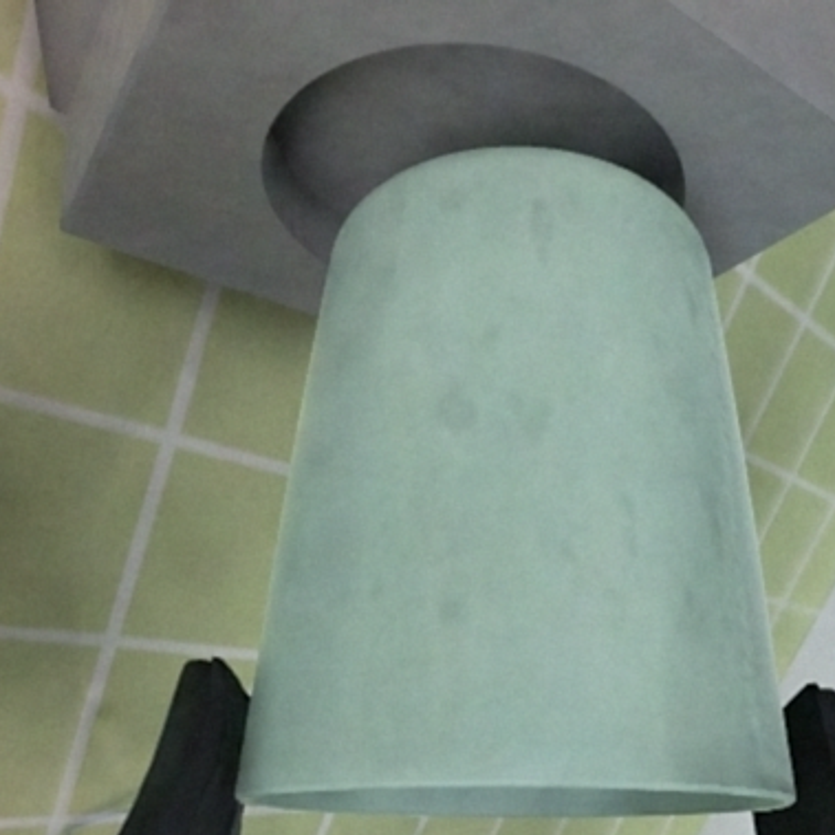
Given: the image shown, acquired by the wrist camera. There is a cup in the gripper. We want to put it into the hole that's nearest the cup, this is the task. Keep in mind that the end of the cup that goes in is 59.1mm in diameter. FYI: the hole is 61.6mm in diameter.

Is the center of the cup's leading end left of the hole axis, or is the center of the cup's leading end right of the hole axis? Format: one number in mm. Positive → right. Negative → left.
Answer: +6.8
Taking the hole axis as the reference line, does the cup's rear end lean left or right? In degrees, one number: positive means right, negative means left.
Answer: +0.4
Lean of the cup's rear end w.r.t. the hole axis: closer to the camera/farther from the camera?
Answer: closer
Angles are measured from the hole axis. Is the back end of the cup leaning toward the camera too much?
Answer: Yes
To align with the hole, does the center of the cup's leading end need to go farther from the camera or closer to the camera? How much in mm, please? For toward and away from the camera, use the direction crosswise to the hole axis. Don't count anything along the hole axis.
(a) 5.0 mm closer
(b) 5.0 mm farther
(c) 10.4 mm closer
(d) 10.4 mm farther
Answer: a
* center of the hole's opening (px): (476, 206)
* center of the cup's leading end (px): (520, 268)
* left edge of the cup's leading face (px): (343, 262)
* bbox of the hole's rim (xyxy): [261, 44, 685, 310]
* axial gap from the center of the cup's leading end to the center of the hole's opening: 6.6 mm
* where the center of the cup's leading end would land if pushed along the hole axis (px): (521, 228)
